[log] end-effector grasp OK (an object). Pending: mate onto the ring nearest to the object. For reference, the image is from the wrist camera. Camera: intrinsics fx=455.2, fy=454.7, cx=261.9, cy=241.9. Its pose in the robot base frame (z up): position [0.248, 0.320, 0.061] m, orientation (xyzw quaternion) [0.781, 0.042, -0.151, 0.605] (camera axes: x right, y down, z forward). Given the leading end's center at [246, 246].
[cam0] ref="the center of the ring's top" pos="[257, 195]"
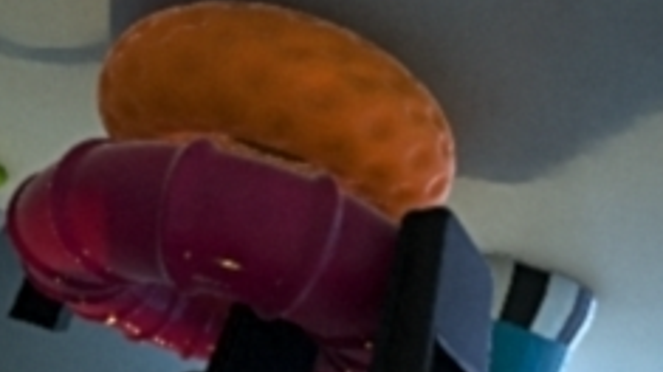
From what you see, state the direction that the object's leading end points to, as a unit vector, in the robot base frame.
[-0.05, -0.20, -0.98]
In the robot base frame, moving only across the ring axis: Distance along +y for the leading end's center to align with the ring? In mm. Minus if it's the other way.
-2.7
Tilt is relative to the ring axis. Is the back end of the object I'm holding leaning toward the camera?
Yes.
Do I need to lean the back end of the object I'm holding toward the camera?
No.
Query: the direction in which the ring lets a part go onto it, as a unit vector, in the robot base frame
[0.00, 0.00, -1.00]
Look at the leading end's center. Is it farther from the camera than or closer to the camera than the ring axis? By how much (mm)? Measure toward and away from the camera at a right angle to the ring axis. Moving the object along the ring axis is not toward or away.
Hard to tell from this view: probably between 10.0 mm closer and 1.0 mm farther. A closer look or another angle would help.
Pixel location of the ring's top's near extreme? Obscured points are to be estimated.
[277, 129]
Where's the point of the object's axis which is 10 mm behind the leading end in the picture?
[235, 284]
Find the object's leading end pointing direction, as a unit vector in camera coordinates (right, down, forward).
[0.25, -0.87, 0.42]
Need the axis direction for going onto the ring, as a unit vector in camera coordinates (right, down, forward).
[0.29, -0.93, 0.22]
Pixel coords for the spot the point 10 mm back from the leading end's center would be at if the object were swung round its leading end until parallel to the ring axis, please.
[234, 286]
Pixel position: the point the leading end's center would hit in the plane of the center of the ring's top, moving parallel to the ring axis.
[263, 193]
